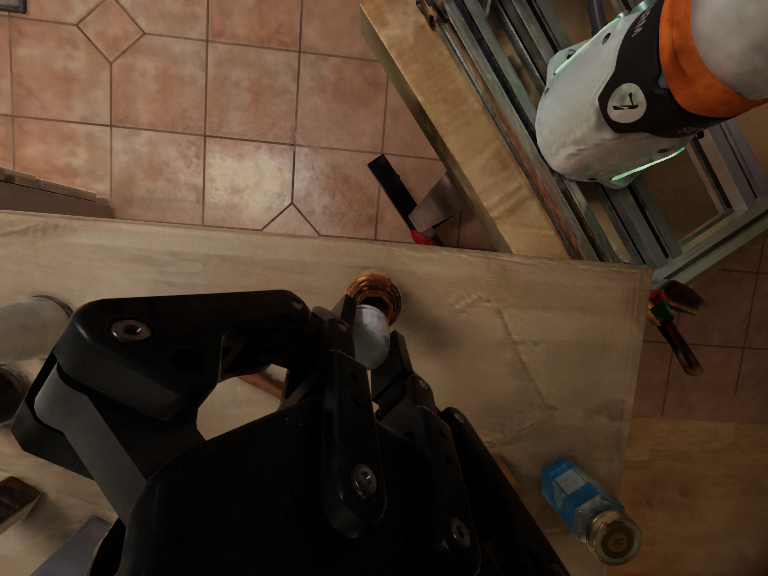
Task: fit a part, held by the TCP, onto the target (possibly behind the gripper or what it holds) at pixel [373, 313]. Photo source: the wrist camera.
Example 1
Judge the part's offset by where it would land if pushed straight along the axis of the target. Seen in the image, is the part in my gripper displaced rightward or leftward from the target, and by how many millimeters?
Leftward, 6.2 mm

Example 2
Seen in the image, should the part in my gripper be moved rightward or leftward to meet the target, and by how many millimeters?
Rightward, 6.2 mm

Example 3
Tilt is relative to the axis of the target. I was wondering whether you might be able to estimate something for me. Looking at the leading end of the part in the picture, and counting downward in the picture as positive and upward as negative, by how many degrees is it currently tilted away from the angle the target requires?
-14°

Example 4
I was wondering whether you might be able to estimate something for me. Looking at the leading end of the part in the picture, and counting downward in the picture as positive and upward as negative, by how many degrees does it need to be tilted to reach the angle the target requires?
+14°

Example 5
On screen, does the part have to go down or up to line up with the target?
Up

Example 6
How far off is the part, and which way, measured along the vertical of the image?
7.0 mm toward the bottom
